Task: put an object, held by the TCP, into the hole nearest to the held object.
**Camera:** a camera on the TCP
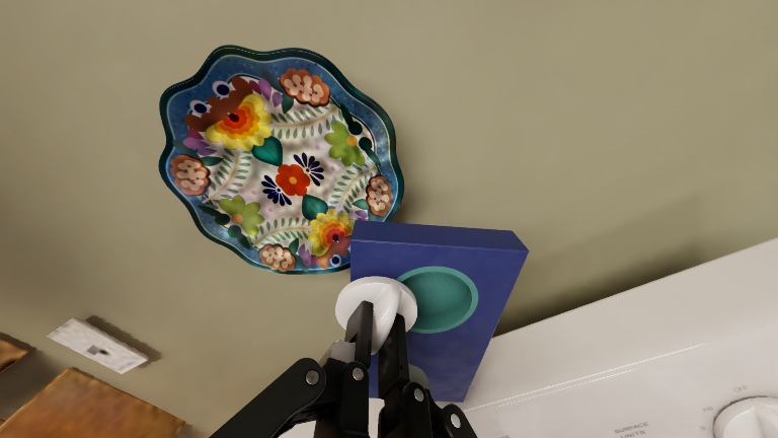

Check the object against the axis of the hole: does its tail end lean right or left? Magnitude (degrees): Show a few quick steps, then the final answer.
Leading end at (376, 307)
20 mm back along its center line: (375, 335)
If it were straight, that would be at (374, 335)
The difference has a component of 0.2 px right
At about 1.78 px/mm, that's 0.2 / 1.78 = 0.1 mm
Its tail end leans asin(0.1 / 20) = 0° that way
Answer: 0 degrees
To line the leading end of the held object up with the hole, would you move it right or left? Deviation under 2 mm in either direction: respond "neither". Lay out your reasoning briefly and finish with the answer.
Leading end at (376, 307), hole at (430, 302)
Gap along the axis ≈ 2.0 mm
Pushed straight in, it lands at (377, 304)
Its miss has a component of 53.8 px left
Scale that way ≈ 1.57 px/mm
Offset = 53.8 / 1.57 = 34.3 mm
Answer: right
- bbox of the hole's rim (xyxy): [390, 271, 472, 329]
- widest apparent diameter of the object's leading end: 79 px
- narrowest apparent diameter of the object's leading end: 57 px
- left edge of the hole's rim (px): (390, 304)
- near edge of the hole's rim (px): (431, 271)
